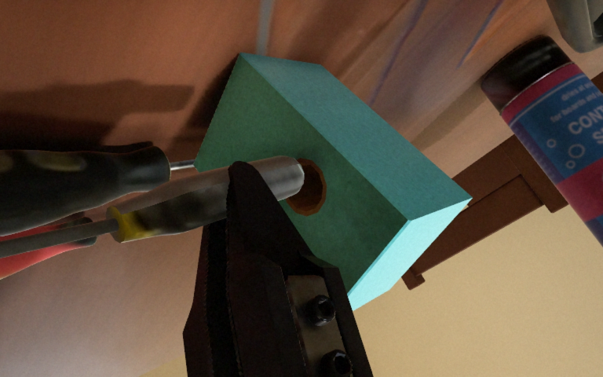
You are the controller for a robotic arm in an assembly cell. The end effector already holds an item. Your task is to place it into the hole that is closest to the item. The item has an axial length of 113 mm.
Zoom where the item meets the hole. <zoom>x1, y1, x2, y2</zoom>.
<zoom>150, 90, 350, 290</zoom>
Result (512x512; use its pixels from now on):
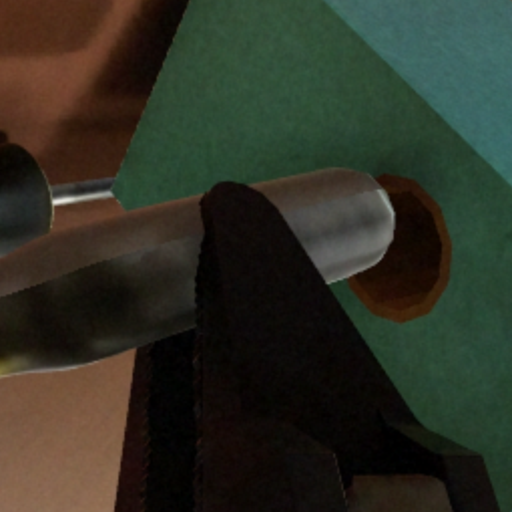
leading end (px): (364, 215)
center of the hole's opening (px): (392, 248)
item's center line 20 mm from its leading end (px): (241, 248)
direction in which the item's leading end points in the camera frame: [0.62, -0.19, 0.76]
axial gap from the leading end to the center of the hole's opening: 5 mm
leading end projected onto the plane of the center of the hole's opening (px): (392, 212)
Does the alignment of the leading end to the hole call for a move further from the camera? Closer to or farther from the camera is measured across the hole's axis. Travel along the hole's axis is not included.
yes
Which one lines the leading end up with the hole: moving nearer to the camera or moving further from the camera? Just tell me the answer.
further
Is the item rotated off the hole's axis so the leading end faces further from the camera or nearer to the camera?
further
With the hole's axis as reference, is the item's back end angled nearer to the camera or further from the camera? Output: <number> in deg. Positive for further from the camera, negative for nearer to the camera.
-2
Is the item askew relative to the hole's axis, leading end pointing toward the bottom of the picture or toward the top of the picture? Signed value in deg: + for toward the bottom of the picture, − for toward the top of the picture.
-4
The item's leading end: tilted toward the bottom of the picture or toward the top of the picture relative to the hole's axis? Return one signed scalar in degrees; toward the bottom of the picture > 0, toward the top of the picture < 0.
-4
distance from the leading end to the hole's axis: 4 mm
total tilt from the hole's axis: 5°
